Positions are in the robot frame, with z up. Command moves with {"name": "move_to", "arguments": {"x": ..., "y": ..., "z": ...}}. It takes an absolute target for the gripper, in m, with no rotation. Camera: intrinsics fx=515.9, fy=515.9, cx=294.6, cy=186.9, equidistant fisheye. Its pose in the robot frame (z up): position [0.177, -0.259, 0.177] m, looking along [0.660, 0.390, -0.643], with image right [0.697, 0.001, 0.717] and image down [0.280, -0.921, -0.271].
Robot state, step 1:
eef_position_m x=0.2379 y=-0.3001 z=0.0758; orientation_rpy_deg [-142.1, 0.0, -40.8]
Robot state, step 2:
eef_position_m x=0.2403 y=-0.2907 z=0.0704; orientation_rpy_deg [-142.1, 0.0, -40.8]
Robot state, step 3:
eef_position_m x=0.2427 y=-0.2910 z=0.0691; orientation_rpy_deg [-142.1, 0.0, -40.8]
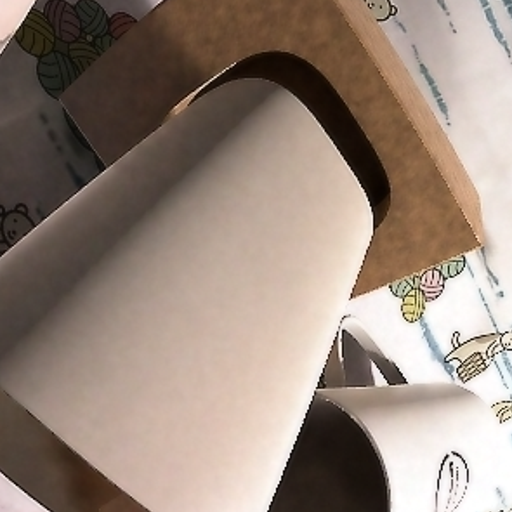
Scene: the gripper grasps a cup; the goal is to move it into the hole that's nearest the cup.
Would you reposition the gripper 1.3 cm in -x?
{"name": "move_to", "arguments": {"x": 0.2297, "y": -0.2910, "z": 0.0691}}
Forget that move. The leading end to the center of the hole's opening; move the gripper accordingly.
{"name": "move_to", "arguments": {"x": 0.2453, "y": -0.2855, "z": 0.0713}}
